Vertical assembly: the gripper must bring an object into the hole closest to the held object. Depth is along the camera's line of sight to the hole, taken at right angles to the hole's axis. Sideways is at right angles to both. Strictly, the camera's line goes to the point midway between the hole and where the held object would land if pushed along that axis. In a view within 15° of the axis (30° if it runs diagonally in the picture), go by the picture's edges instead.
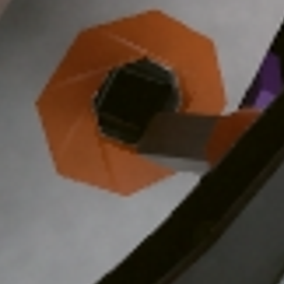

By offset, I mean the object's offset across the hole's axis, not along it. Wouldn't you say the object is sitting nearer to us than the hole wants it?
No

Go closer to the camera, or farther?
Closer.

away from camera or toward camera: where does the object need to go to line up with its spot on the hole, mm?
toward camera, 3 mm

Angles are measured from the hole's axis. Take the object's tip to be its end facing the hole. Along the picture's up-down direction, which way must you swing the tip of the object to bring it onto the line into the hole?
Upward

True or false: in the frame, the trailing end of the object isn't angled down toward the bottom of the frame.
True

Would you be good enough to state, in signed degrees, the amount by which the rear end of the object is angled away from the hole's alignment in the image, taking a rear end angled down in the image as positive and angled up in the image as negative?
-11°

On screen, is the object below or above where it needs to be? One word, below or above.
below

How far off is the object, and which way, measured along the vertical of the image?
5 mm toward the bottom

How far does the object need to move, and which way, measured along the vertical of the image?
5 mm toward the top
